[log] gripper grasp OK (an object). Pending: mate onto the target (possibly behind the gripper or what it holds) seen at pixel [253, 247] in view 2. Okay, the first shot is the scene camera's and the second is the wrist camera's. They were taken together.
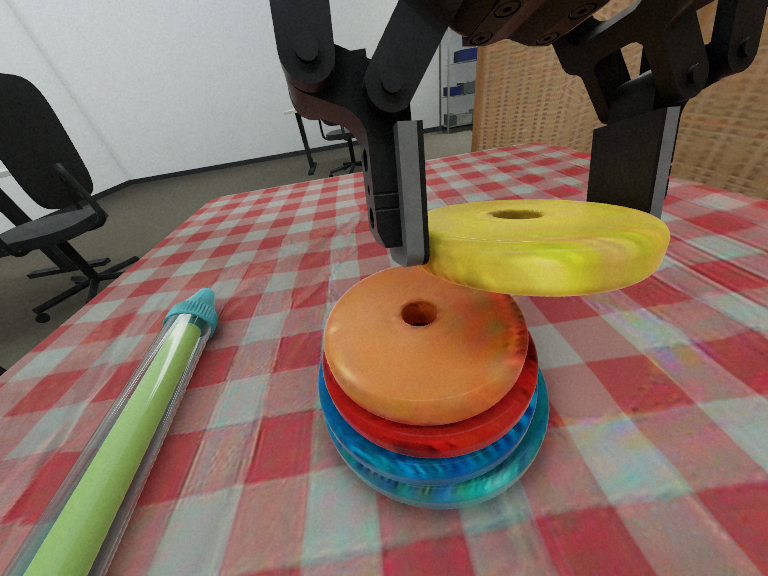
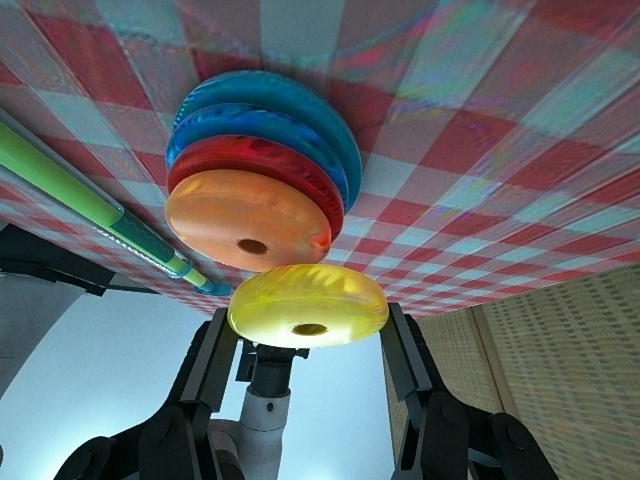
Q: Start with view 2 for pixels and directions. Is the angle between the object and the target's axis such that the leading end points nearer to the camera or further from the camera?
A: further
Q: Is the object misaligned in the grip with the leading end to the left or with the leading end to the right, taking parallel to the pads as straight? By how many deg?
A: 0 deg
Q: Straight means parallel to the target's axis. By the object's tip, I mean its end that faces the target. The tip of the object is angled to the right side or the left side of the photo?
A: It is angled to the left side.
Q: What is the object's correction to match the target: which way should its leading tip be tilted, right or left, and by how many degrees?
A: Right, 3 degrees
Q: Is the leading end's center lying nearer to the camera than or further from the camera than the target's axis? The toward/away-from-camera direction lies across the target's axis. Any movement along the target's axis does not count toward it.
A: further
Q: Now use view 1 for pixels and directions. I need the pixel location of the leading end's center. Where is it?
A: [512, 253]
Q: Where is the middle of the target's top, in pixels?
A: [419, 312]
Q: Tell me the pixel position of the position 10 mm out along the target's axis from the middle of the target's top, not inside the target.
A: [418, 295]
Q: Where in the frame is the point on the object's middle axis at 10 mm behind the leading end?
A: [515, 226]
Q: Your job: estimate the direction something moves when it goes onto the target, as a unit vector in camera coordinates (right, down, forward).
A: [0.13, 0.79, 0.60]
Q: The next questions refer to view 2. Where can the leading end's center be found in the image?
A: [309, 302]
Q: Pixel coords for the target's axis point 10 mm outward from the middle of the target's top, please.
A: [248, 263]
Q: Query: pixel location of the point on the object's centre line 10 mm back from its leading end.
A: [309, 321]
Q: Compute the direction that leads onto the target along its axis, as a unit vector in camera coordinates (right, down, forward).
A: [0.07, -0.86, 0.51]
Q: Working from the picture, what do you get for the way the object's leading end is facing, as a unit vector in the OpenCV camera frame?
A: [-0.04, -0.74, 0.67]
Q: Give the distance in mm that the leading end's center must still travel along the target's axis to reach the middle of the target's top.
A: 25.5 mm
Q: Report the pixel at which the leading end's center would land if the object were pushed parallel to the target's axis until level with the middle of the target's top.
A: [314, 259]
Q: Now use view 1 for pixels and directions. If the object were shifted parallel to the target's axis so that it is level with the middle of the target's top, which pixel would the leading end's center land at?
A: [503, 304]
